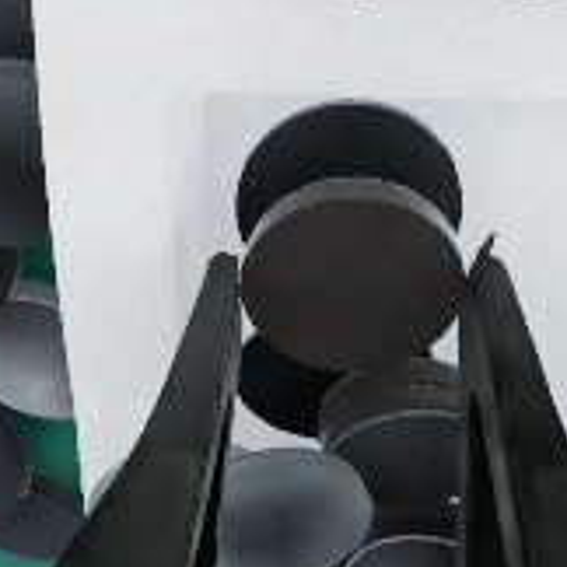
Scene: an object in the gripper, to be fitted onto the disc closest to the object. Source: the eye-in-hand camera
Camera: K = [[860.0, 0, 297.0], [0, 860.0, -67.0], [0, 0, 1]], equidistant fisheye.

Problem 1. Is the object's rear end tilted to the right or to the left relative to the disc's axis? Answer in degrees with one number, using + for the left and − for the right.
1

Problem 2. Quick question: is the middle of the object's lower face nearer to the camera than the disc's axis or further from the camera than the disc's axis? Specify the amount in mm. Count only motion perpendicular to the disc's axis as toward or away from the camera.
0.1 mm further

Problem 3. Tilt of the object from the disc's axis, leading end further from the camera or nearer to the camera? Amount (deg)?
0 deg
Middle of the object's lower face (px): (352,266)
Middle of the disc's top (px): (350,213)
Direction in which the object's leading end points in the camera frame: [0.05, -0.25, 0.97]
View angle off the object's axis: 36 deg
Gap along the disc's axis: 15.7 mm
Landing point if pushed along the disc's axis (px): (350,213)
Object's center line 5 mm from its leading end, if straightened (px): (353,285)
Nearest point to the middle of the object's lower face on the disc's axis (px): (352,266)
